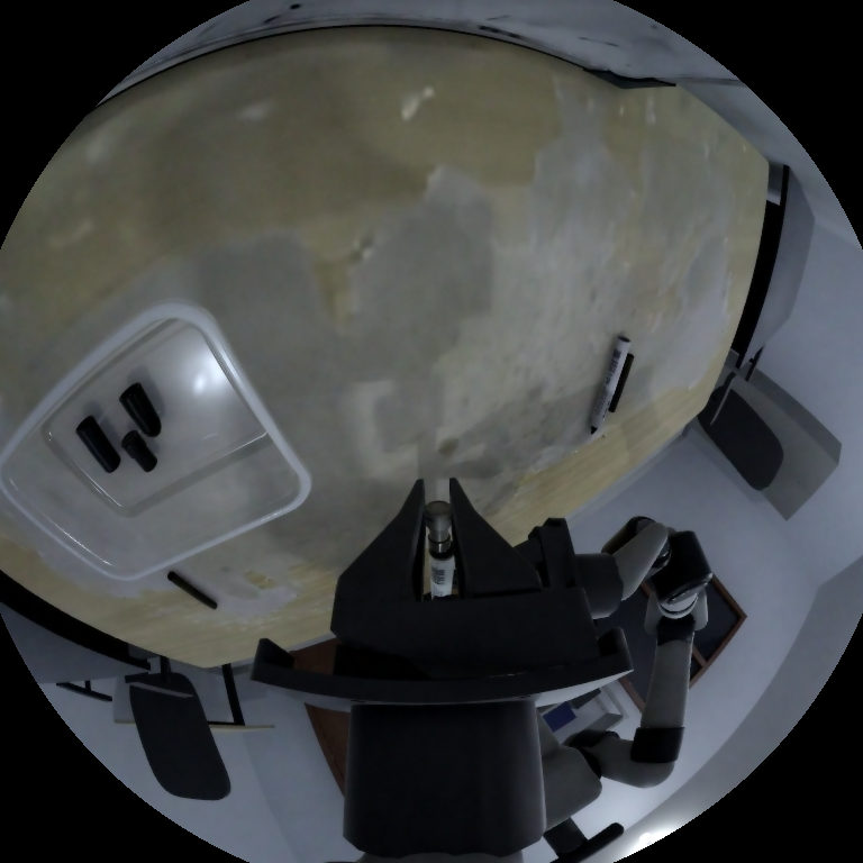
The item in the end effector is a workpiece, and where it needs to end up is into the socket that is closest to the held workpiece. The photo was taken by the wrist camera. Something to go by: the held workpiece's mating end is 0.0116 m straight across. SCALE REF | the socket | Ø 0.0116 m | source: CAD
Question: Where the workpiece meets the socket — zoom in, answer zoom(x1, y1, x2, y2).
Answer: zoom(370, 480, 490, 600)
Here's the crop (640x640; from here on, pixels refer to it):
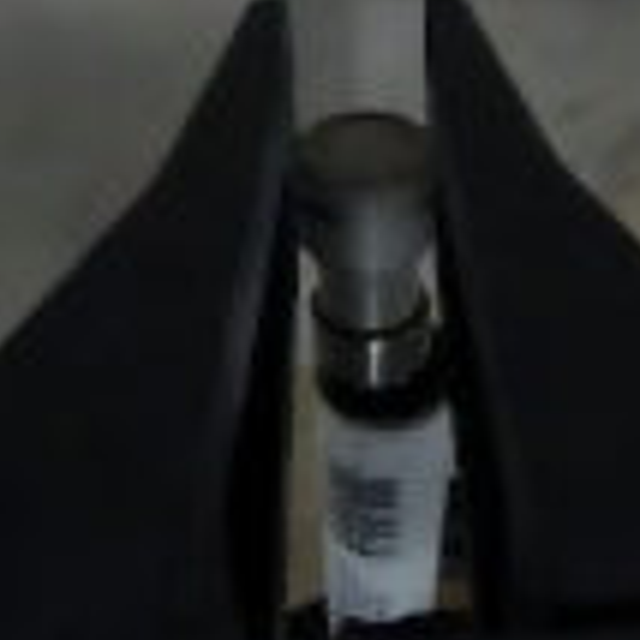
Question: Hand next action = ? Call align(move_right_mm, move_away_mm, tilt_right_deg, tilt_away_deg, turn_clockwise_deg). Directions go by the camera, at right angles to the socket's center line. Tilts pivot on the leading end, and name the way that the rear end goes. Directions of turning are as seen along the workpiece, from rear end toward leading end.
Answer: align(1.5, 0.4, 2, -21, 0)
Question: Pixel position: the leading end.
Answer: (370, 348)
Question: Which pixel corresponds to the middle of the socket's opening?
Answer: (386, 366)
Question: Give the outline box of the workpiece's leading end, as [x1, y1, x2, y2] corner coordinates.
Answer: [311, 311, 430, 387]
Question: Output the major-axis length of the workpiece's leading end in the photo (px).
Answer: 119 px
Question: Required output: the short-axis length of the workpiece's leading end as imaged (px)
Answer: 76 px
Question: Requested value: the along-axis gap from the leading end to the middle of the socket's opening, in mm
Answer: 5 mm
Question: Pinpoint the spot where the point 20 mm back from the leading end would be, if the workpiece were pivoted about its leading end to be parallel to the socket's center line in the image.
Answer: (371, 245)
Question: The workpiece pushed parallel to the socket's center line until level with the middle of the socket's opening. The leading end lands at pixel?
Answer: (370, 369)
